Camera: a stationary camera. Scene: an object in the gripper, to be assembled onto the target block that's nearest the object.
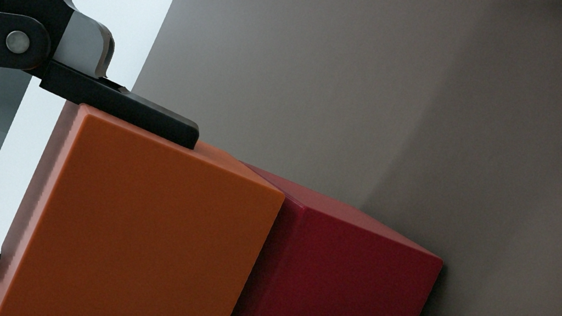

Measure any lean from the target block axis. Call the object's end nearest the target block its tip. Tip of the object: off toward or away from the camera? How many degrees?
Toward, 3°
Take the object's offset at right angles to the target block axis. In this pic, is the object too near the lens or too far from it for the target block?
Too far
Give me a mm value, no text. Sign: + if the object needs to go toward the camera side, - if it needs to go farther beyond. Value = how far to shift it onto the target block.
3
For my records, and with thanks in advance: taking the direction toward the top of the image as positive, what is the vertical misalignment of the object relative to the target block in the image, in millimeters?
+1 mm
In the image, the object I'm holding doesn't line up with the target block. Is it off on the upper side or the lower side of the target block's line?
upper
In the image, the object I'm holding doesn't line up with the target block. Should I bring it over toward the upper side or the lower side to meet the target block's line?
lower
